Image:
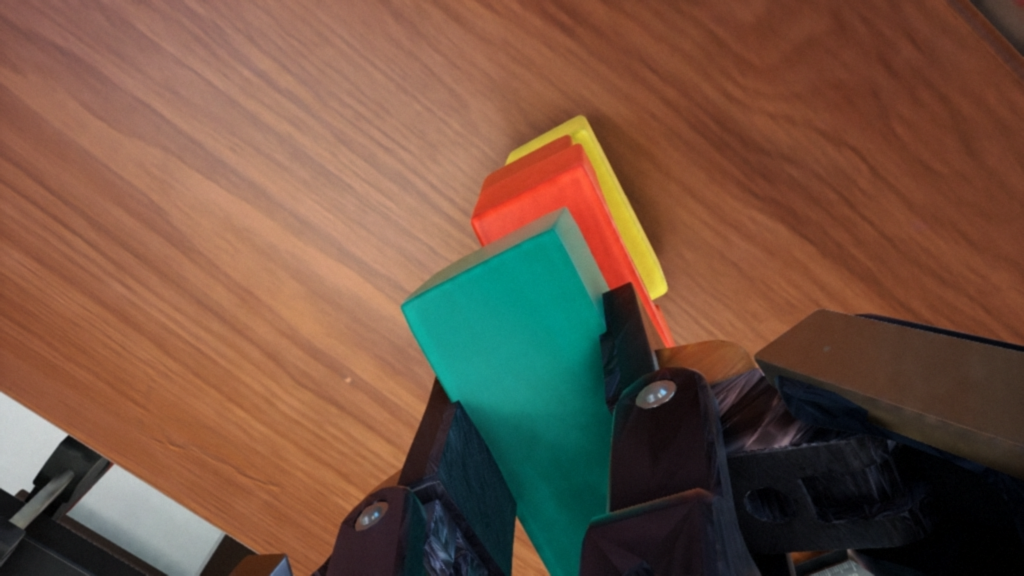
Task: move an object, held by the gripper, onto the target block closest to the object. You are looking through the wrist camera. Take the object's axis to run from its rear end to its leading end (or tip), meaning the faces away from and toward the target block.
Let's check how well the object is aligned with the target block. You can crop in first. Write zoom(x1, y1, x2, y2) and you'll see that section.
zoom(340, 60, 830, 550)
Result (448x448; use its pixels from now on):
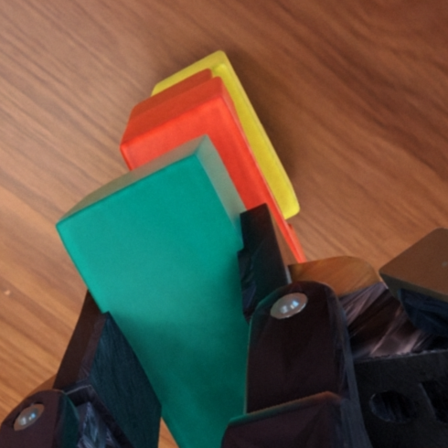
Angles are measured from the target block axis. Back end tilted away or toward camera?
toward
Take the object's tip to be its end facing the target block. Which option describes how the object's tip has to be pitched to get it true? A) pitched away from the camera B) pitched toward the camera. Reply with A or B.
B
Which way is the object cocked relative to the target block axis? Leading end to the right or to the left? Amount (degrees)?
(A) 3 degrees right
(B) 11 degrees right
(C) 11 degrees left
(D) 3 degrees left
A
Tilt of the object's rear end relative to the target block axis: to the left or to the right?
Left
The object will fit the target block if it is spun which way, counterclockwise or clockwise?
clockwise
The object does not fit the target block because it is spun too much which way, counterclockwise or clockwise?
counterclockwise
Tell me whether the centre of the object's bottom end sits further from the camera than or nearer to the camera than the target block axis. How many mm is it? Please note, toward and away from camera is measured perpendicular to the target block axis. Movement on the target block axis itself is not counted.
Further, 3.0 mm
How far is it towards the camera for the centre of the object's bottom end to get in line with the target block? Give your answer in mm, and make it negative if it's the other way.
3.0
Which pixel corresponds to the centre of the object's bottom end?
(210, 279)
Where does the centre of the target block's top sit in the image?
(219, 224)
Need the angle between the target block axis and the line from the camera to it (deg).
23 degrees
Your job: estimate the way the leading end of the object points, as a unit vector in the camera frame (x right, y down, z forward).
[0.14, -0.24, 0.96]
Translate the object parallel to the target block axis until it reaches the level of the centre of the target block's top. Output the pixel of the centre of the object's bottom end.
(209, 235)
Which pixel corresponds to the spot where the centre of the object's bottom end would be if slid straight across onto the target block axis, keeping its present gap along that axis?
(222, 267)
